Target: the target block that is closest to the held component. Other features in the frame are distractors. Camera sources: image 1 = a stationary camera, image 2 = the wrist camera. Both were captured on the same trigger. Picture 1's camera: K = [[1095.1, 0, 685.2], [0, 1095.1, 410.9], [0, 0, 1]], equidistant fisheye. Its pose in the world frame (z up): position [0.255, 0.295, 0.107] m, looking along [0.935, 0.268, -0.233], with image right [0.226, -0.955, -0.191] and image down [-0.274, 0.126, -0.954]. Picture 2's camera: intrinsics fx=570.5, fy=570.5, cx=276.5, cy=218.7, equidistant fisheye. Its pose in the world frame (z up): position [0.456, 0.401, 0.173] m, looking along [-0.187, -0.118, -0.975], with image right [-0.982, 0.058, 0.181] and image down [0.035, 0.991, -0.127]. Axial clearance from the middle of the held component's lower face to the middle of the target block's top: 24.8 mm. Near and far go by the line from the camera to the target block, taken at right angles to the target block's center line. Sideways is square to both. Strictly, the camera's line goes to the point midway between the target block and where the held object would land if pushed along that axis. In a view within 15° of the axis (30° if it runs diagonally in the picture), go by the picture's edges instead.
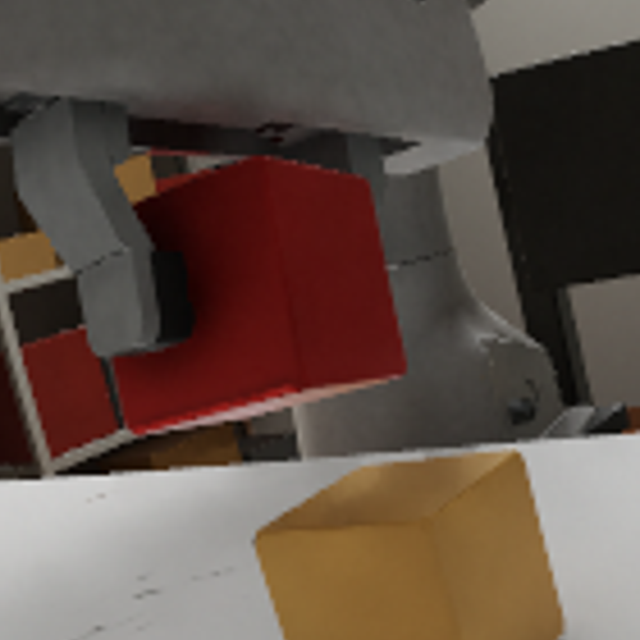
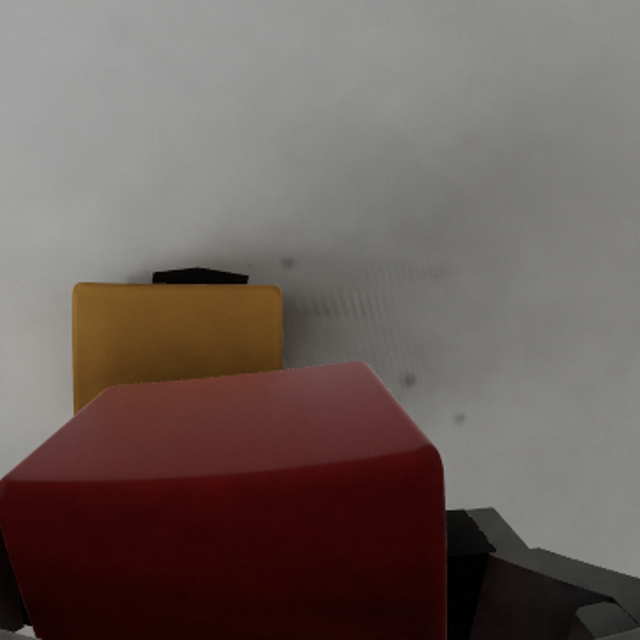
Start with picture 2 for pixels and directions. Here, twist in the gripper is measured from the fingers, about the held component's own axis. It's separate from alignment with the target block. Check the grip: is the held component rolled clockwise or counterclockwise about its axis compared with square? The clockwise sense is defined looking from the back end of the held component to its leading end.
Counterclockwise

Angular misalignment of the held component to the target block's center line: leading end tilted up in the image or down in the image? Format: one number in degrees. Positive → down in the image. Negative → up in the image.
-4.9

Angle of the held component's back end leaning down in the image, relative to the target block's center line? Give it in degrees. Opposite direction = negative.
4.9

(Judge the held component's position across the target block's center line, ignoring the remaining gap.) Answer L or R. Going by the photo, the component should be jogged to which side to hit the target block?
L

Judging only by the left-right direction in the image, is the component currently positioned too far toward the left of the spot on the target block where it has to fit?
No

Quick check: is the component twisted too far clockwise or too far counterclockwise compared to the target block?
counterclockwise

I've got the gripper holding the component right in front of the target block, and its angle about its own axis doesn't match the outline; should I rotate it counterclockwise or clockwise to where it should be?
Rotate it 7.0° clockwise.

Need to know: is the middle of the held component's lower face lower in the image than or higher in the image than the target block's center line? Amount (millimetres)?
Lower, 15.7 mm

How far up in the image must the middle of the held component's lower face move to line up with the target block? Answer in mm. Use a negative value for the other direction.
15.7

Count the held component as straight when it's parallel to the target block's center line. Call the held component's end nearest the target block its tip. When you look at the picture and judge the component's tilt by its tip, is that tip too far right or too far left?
The tip is too far right.

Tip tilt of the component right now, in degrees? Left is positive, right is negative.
-9.9°

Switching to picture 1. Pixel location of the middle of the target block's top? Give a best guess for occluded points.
(388, 489)

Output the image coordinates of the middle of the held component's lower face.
(272, 405)

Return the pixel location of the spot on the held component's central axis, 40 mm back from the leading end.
(236, 226)

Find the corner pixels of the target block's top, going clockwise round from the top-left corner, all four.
(246, 533), (359, 464), (524, 446), (426, 521)

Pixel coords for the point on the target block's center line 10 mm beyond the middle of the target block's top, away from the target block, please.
(376, 446)

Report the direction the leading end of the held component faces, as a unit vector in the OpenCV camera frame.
[0.22, 0.97, 0.04]

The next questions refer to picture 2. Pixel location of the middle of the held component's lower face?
(251, 495)

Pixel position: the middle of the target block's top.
(178, 391)

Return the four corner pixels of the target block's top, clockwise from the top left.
(71, 281), (284, 284), (284, 488), (76, 490)

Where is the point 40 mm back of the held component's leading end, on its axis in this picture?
(240, 629)

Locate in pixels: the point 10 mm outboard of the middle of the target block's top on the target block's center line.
(178, 399)

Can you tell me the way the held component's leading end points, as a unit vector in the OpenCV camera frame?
[-0.01, 0.04, 1.00]

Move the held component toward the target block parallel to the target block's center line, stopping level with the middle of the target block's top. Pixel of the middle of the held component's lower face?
(235, 458)

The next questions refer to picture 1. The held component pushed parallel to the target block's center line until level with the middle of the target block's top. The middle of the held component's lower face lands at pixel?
(302, 513)
